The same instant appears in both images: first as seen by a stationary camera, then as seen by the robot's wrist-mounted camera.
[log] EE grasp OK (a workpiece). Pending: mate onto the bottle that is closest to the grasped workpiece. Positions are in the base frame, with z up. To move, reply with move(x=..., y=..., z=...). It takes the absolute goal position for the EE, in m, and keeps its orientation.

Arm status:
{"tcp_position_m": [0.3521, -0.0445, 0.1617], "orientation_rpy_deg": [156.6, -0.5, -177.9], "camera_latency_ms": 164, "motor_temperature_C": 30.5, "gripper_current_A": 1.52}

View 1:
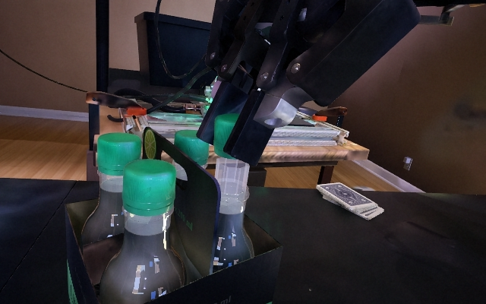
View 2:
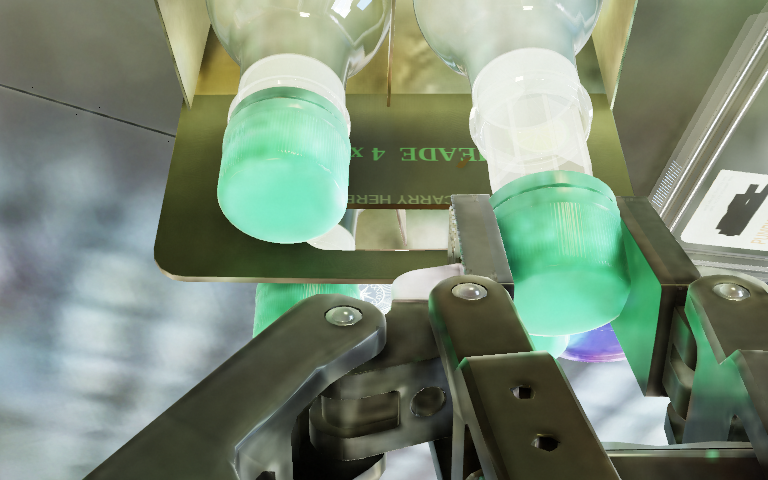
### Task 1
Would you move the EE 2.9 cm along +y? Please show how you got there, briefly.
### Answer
Now at [0.3521, -0.0445, 0.1617]
Move by [0.0000, 0.0290, 0.0000]
x: 0.3521 + 0.0000 = 0.3521
y: -0.0445 + 0.0290 = -0.0155
z: 0.1617 + 0.0000 = 0.1617
Answer: move(x=0.3521, y=-0.0155, z=0.1617)
